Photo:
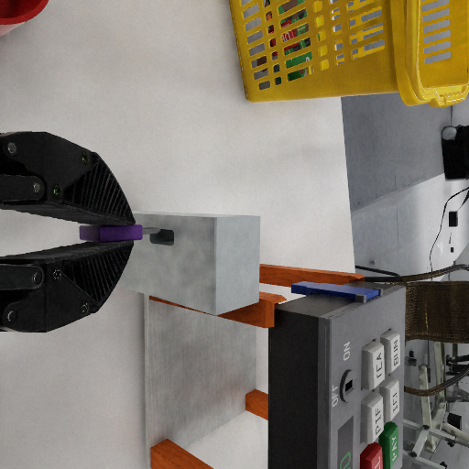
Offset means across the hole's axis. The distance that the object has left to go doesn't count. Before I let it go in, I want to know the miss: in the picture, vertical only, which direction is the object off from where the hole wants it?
Up
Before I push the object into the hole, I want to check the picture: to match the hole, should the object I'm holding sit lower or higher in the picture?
lower
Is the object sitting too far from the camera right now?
Yes
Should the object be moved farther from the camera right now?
No
